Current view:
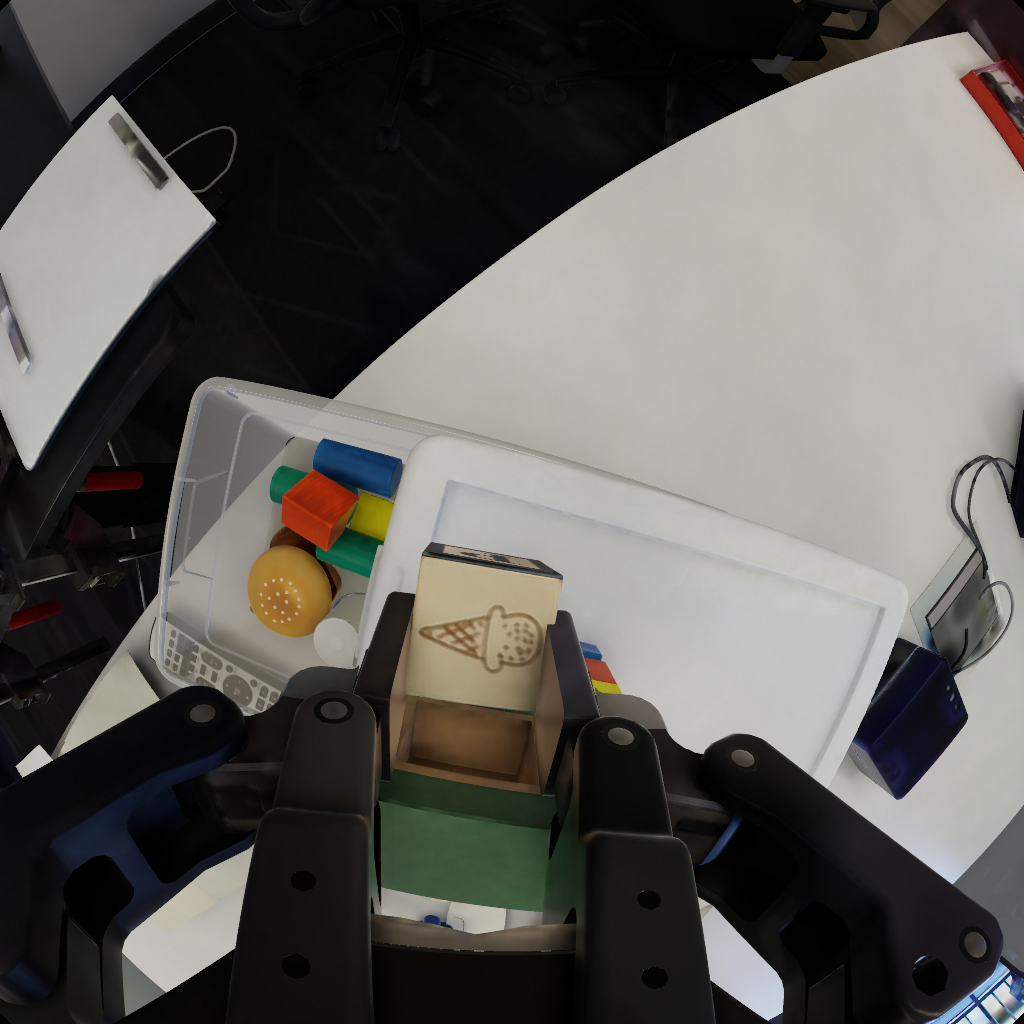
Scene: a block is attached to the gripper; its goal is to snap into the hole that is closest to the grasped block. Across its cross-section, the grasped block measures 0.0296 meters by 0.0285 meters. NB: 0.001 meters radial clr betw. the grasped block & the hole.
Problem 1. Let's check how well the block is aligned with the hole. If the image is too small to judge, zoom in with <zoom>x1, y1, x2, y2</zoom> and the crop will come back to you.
<zoom>240, 480, 650, 890</zoom>
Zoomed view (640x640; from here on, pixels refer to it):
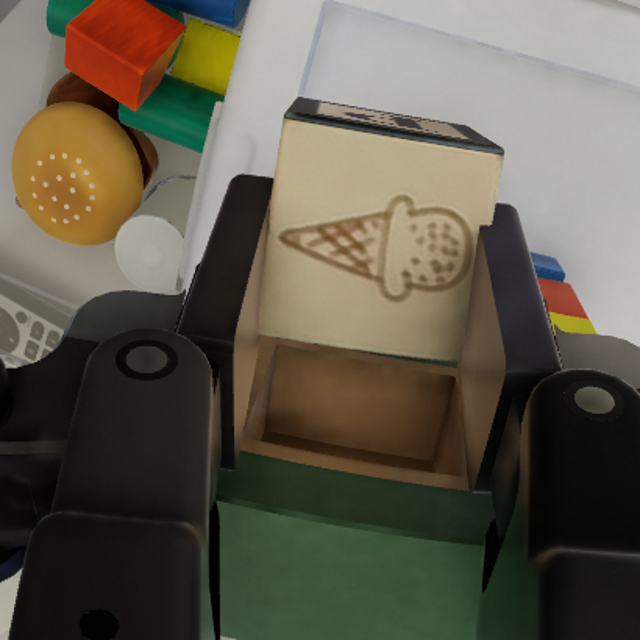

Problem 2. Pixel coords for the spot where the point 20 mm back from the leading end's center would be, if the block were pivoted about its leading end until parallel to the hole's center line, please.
[379, 194]

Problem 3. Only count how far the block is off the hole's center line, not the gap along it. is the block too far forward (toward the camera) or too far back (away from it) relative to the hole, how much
too far back, 3.8 mm

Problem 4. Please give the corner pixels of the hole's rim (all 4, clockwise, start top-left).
[277, 343], [456, 376], [467, 477], [240, 437]

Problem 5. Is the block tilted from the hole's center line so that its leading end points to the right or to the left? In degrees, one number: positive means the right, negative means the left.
0.9

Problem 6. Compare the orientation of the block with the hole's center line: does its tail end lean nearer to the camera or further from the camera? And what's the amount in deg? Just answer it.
4.7° further

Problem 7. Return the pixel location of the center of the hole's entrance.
[361, 405]

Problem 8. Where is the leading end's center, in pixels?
[356, 317]

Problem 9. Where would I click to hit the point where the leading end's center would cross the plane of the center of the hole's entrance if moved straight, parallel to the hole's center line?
[342, 389]

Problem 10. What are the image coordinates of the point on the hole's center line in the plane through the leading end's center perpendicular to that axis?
[375, 331]

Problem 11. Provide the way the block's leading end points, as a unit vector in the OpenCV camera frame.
[-0.18, 0.98, -0.01]

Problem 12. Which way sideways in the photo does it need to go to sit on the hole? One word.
right

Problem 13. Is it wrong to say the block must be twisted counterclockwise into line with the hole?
Yes

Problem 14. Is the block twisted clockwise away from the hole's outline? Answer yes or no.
No

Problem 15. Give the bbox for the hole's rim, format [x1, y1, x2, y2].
[240, 343, 467, 477]

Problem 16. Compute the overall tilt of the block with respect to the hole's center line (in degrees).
4.8
